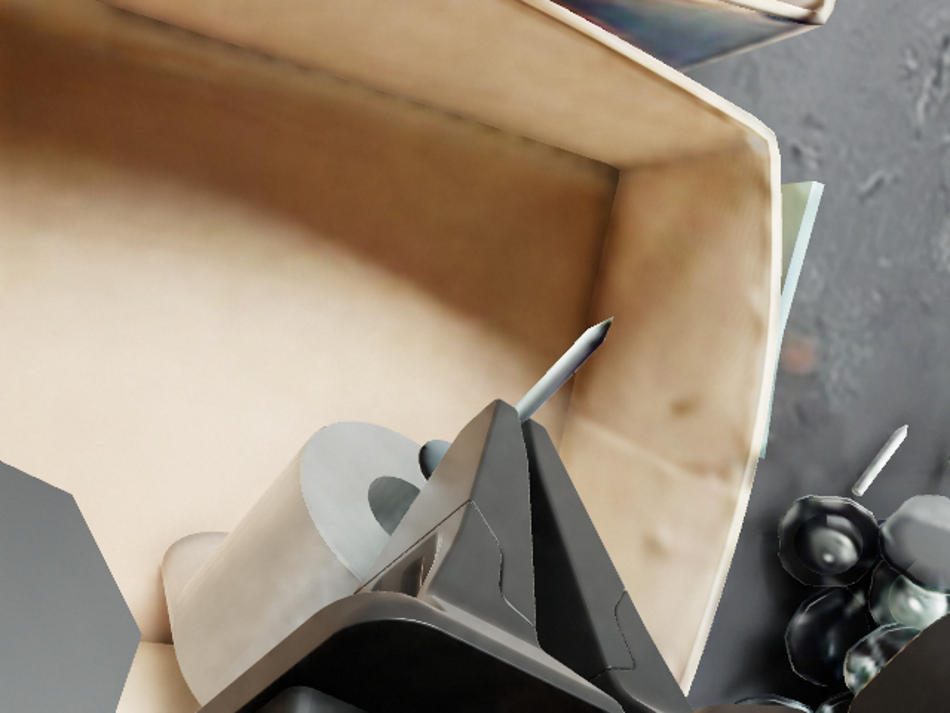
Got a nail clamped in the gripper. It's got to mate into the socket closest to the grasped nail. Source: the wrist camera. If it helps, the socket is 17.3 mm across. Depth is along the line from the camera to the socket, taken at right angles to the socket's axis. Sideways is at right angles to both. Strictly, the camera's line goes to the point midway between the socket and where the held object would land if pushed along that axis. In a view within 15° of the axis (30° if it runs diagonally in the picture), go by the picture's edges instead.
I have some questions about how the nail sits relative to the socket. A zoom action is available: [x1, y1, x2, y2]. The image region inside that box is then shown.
[360, 250, 820, 710]
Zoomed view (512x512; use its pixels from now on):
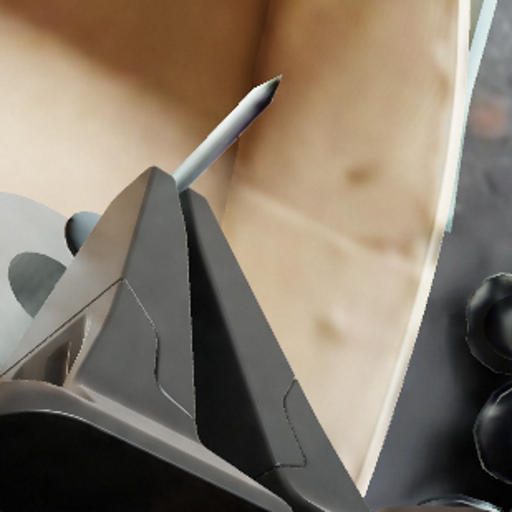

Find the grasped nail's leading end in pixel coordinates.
(103, 258)

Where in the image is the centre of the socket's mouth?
(53, 294)

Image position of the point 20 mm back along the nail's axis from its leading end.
(185, 171)

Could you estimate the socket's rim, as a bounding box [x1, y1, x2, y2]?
[8, 251, 97, 339]

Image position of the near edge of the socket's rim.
(30, 317)

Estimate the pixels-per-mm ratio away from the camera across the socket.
3.5

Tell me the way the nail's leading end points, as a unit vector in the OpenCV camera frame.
[-0.61, 0.68, 0.40]

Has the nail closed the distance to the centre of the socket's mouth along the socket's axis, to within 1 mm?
No

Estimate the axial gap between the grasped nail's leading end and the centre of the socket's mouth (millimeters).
11.1 mm

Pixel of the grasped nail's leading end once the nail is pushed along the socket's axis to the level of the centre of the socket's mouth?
(60, 302)
